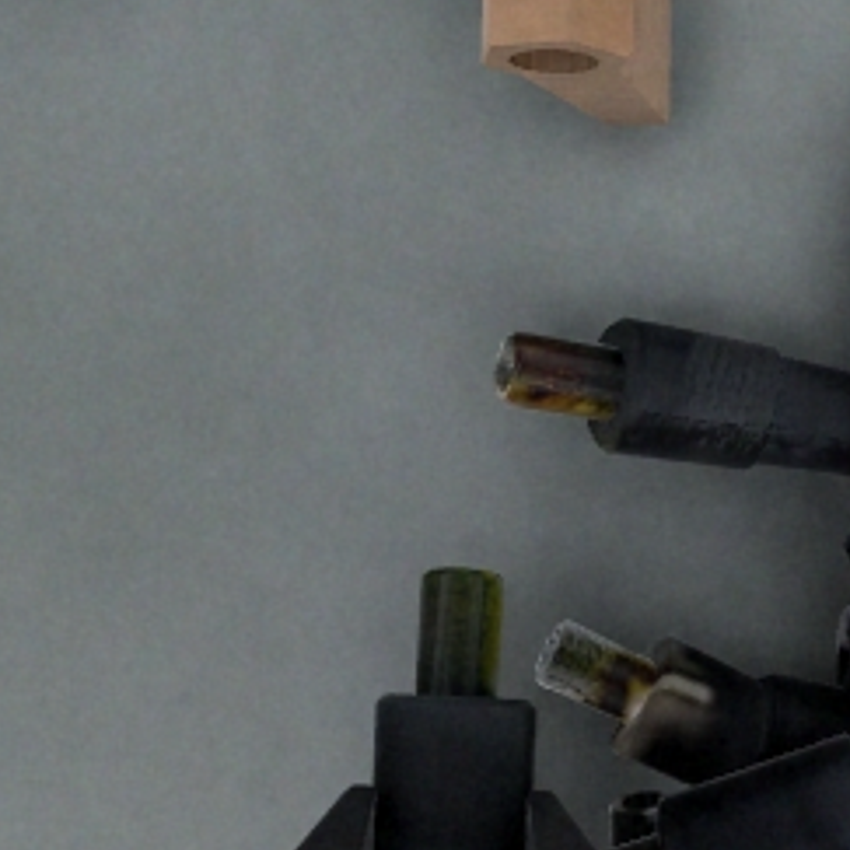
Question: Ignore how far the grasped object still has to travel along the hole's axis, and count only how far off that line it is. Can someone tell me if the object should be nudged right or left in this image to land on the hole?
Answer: It should be nudged right.

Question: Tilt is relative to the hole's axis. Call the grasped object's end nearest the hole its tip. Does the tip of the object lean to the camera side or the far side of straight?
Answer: It leans to the far side, by 20°.
